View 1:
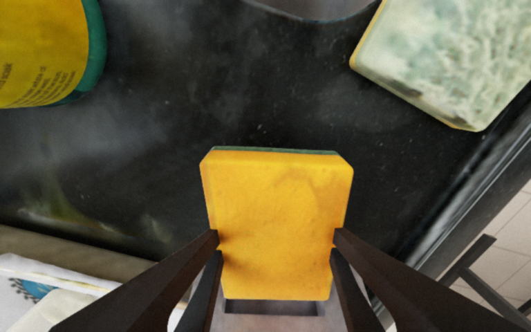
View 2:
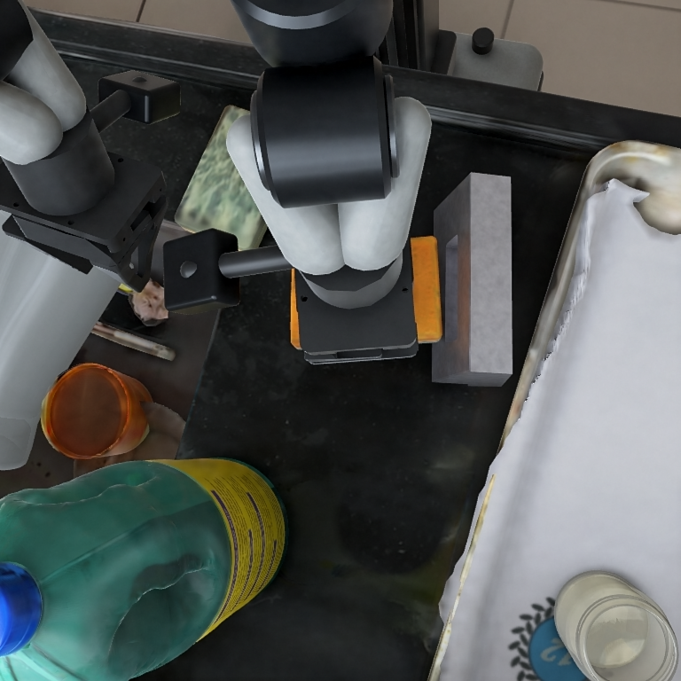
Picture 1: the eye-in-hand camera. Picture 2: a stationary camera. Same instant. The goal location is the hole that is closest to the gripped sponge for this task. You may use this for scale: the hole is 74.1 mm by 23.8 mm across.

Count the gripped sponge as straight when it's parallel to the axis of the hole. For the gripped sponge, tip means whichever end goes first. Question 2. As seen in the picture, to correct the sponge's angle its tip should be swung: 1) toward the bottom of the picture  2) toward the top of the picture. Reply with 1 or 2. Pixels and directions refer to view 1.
2
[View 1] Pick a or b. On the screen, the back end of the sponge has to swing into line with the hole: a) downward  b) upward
a
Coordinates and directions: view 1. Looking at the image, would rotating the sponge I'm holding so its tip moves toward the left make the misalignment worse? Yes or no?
No
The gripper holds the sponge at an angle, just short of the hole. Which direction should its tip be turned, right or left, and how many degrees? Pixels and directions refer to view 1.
Left, 4 degrees
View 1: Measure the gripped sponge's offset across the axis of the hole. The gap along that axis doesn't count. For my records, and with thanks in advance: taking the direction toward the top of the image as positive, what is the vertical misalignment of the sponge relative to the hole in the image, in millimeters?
+4.3 mm
